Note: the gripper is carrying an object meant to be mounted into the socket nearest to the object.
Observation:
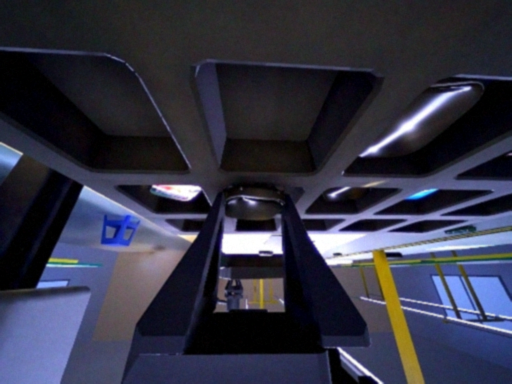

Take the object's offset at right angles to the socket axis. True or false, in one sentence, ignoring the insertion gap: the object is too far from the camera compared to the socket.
False, it is not too far from the camera.
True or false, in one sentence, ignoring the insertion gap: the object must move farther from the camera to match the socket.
True, it must move farther from the camera.
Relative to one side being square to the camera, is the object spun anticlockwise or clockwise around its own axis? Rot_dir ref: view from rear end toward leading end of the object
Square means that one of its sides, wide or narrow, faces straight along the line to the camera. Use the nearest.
clockwise
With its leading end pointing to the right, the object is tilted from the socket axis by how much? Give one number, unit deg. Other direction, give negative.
2
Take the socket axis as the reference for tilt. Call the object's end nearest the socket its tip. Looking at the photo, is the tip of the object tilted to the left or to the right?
To the right.
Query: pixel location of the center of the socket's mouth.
(261, 203)
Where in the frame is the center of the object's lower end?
(252, 196)
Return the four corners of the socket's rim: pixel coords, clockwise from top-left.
(222, 186), (308, 187), (287, 214), (229, 214)
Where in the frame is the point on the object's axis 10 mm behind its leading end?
(252, 209)
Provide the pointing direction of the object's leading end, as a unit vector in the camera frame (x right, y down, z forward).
[0.02, -0.91, 0.41]
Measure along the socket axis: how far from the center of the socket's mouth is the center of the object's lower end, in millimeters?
2.8 mm
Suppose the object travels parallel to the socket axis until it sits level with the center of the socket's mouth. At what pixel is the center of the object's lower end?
(252, 193)
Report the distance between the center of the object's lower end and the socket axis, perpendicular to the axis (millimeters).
22.3
